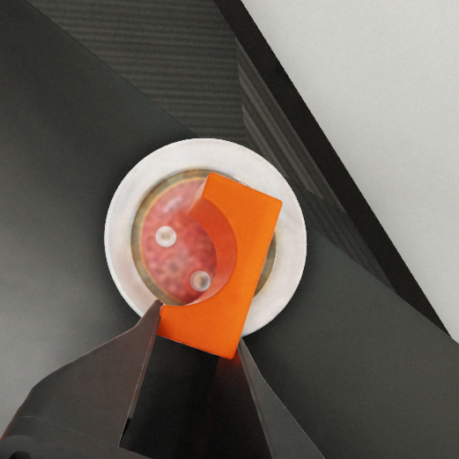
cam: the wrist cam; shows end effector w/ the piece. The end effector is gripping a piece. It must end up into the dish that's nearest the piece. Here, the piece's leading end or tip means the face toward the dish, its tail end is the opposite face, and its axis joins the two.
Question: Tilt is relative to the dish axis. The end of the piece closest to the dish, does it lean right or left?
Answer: It leans left.
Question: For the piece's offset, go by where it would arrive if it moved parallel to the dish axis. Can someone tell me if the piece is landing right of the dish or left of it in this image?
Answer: It's landing left of it.
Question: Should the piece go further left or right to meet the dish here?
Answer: right
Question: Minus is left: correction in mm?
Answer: 3.1 mm
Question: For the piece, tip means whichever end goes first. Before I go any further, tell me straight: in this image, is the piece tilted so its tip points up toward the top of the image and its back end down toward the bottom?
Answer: No
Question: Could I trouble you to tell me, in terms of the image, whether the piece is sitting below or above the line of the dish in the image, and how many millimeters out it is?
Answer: Below, 14.2 mm
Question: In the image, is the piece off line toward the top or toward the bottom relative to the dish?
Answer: Toward the bottom
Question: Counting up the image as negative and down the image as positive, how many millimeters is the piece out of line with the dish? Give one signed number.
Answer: +14.2 mm
